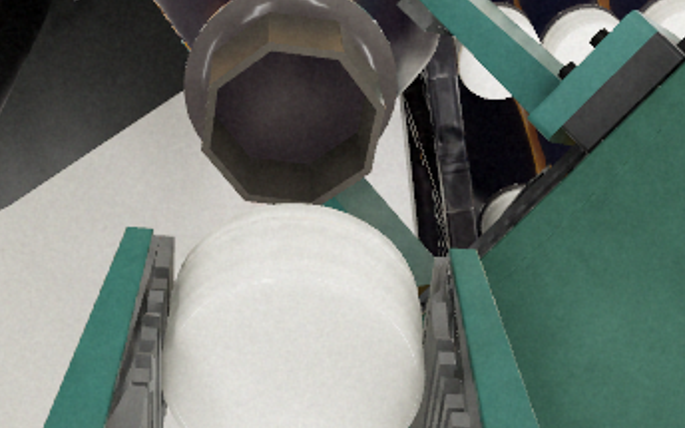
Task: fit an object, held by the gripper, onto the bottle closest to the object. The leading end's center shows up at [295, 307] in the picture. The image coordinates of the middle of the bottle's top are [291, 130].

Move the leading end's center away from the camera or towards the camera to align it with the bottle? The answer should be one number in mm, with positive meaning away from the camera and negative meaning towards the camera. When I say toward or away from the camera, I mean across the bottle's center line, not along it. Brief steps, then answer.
Leading end at [295, 307], bottle at [291, 130]
Gap along the axis ≈ 31.1 mm
Pushed straight on, it lands at [289, 206]
Its miss has a component of 76.2 px away from the camera
Scale that way ≈ 5.19 px/mm
Offset = 76.2 / 5.19 = 14.7 mm
Final answer: -14.7
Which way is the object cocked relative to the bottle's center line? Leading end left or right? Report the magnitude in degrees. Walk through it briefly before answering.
Leading end at [295, 307]
10 mm back along its center line: [292, 348]
If it were straight, that would be at [297, 347]
The difference has a component of 4.5 px left
At about 7.0 px/mm, that's 4.5 / 7.0 = 0.6 mm
Its back end leans asin(0.6 / 10) = 3° that way, so its leading end points right
Final answer: 3 degrees right
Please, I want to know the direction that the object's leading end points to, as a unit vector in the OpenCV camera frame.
[0.07, -0.54, 0.84]
